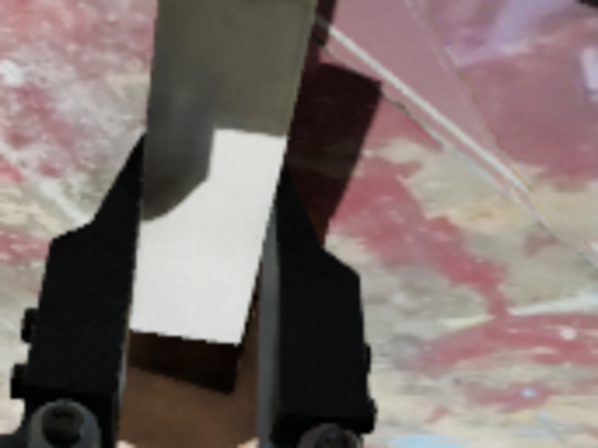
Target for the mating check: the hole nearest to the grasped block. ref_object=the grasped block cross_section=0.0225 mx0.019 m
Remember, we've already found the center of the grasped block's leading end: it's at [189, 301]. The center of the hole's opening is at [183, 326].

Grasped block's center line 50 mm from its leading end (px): [216, 124]
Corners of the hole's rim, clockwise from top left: [139, 260], [259, 295], [231, 395], [105, 358]
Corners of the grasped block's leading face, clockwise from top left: [142, 259], [245, 273], [240, 344], [129, 329]
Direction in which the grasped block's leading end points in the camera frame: [-0.15, 0.79, 0.59]
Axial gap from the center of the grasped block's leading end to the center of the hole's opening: 4.1 mm
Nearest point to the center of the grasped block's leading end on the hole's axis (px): [184, 320]
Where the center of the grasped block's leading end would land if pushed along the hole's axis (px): [188, 307]

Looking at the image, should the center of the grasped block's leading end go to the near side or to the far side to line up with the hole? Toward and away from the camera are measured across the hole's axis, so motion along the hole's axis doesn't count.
Near side

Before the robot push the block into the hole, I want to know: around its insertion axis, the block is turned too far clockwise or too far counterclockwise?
Too far counterclockwise

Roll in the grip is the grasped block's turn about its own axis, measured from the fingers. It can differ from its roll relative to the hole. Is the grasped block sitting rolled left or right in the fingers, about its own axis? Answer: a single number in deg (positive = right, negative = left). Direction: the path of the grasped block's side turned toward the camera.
-3

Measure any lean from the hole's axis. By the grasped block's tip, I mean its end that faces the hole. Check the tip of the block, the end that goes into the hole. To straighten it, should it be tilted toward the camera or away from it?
Away from it

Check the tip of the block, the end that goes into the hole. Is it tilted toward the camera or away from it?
Toward the camera
